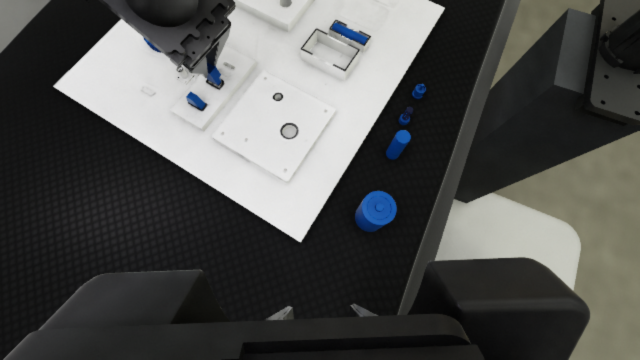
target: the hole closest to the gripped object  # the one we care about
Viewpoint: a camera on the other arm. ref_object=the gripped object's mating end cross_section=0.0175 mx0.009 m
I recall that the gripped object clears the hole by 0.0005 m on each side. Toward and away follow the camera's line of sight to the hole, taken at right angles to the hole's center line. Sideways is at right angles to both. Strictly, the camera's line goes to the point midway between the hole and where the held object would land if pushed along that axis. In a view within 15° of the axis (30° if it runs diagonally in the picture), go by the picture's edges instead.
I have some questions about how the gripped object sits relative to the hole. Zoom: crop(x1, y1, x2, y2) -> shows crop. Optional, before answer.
crop(160, 40, 260, 140)
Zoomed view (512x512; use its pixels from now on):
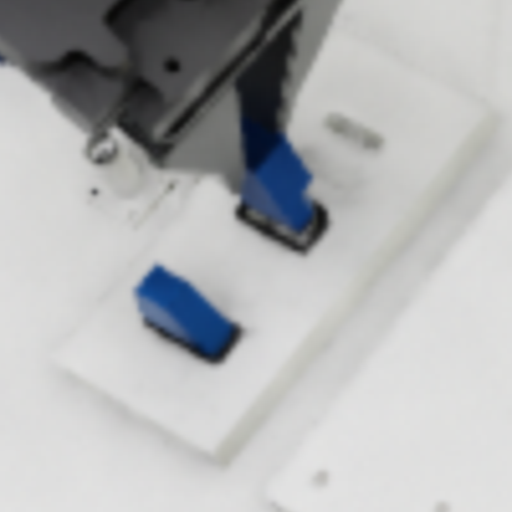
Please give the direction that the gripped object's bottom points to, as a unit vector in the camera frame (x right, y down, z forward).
[0.10, 0.32, 0.94]
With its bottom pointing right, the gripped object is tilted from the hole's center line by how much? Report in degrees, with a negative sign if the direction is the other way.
3
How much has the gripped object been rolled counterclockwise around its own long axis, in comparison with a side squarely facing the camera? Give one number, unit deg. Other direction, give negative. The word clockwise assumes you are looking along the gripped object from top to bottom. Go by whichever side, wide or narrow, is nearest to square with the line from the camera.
23
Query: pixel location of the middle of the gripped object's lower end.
[285, 207]
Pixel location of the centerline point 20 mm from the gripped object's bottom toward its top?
[247, 151]
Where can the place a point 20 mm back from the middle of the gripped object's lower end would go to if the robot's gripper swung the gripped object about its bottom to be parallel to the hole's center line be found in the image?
[254, 153]
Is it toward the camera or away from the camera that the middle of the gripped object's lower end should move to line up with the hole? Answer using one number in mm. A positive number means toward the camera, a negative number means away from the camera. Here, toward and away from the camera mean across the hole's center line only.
-1.7
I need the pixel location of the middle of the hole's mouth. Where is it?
[285, 214]
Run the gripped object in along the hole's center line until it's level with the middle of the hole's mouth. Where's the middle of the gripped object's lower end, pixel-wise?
[291, 218]
